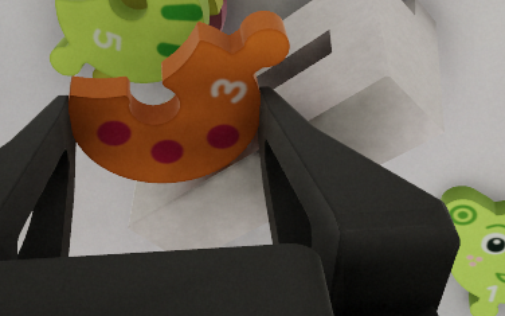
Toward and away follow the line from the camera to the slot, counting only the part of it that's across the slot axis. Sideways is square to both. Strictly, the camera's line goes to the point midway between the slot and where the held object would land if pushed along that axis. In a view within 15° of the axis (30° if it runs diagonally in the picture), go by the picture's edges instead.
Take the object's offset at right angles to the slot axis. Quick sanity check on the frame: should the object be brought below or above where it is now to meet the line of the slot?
Above
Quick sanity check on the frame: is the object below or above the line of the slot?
Below
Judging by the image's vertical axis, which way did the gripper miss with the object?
Down
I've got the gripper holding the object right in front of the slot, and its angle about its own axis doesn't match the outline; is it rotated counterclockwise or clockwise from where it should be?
It's rotated 9° counterclockwise from where it should be.
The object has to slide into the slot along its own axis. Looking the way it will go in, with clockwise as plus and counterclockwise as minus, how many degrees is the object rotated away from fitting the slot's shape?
-9°
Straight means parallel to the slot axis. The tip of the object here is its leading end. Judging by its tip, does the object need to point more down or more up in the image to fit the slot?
up
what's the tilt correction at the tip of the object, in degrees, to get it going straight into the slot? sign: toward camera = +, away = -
+5°
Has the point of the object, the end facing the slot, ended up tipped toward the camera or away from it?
Away from it
